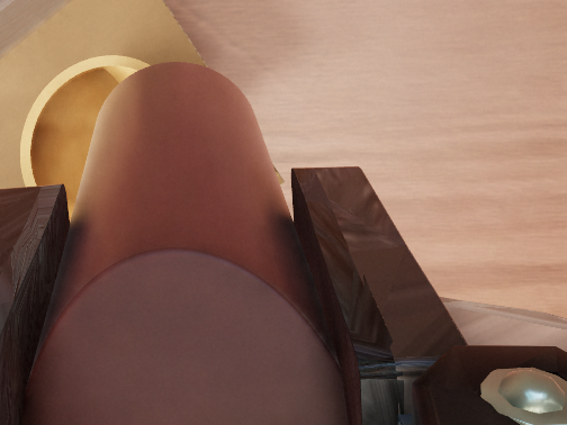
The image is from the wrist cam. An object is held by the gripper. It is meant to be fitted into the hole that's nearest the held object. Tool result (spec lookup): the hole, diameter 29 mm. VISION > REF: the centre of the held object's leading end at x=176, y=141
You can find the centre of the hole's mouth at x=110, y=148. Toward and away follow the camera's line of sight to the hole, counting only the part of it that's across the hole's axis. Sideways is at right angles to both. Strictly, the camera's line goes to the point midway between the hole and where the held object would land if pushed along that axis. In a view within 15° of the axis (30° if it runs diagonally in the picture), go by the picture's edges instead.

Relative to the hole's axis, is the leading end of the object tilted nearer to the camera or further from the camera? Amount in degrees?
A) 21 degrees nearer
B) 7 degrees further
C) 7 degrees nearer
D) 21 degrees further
D
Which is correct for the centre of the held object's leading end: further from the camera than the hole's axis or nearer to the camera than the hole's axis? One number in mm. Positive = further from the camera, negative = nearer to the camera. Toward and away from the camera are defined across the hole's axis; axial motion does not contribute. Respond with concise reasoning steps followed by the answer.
Leading end at x=176, y=141, hole at x=110, y=148
Gap along the axis ≈ 12.3 mm
Pushed straight in, it lands at x=143, y=130
Its miss has a component of 24.7 px further from the camera
Scale that way ≈ 5.08 px/mm
Offset = 24.7 / 5.08 = 4.9 mm
=> 4.9
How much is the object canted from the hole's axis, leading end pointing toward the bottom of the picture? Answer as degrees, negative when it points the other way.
-19
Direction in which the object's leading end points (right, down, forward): [0.03, -0.29, 0.96]
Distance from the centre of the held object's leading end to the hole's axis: 7.1 mm
